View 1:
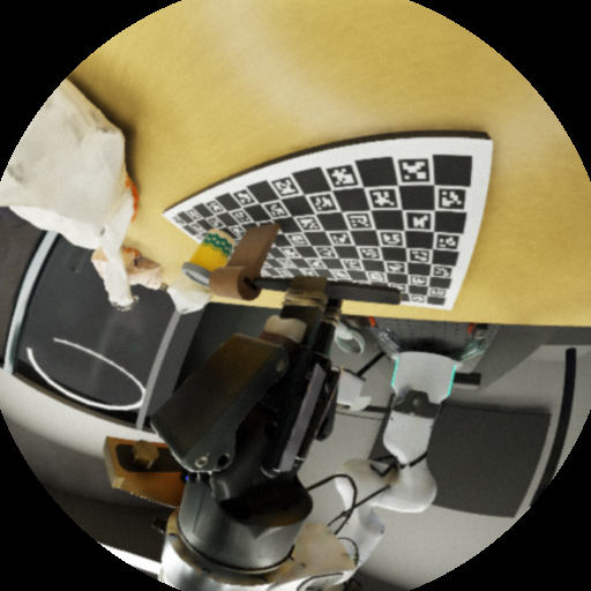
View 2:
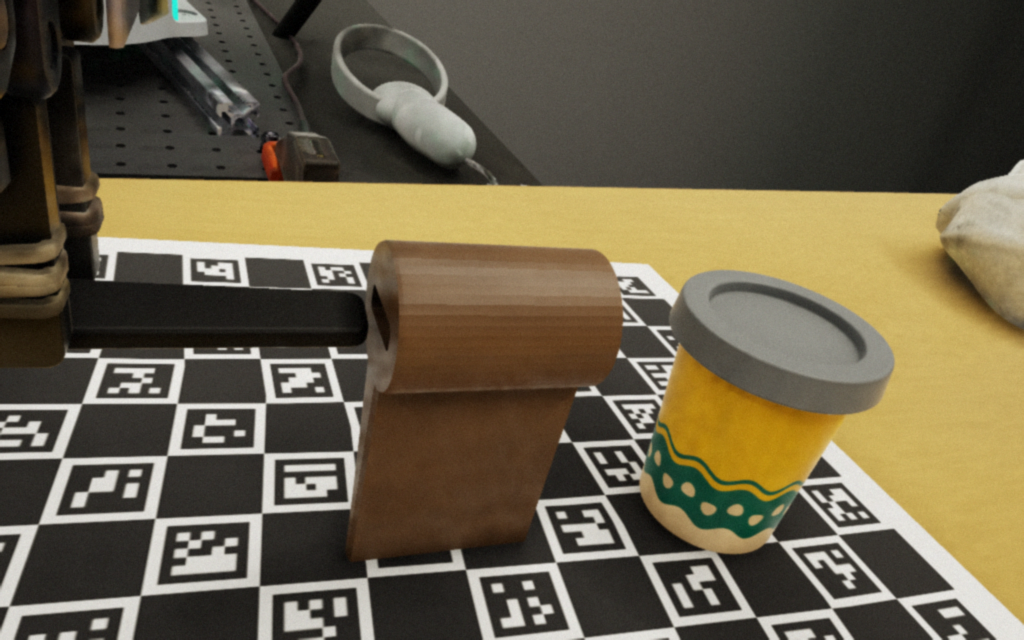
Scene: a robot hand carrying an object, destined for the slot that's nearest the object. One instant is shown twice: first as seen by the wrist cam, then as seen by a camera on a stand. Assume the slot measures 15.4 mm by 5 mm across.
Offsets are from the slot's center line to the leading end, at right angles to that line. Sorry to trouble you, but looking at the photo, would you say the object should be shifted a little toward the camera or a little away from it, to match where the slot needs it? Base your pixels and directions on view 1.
toward
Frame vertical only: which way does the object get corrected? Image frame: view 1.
Toward the bottom
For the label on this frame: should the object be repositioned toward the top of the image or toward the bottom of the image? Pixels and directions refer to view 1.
Bottom
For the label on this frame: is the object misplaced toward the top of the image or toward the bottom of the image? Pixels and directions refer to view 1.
Top
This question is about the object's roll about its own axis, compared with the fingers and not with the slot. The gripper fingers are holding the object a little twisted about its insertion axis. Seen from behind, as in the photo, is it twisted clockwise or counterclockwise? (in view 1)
Clockwise
